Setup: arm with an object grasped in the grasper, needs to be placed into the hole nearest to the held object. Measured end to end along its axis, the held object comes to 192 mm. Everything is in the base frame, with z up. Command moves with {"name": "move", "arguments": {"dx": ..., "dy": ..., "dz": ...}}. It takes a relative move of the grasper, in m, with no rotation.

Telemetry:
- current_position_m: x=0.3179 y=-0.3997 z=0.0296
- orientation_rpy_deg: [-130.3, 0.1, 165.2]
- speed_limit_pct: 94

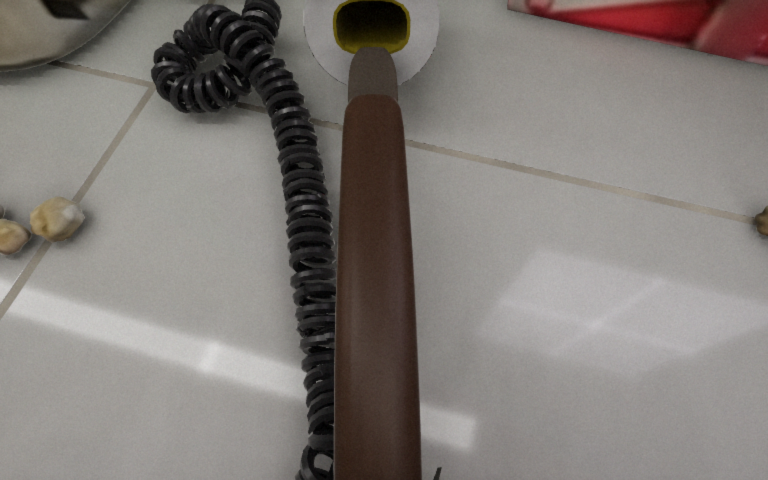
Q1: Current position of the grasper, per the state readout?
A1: x=0.3179 y=-0.3997 z=0.0296
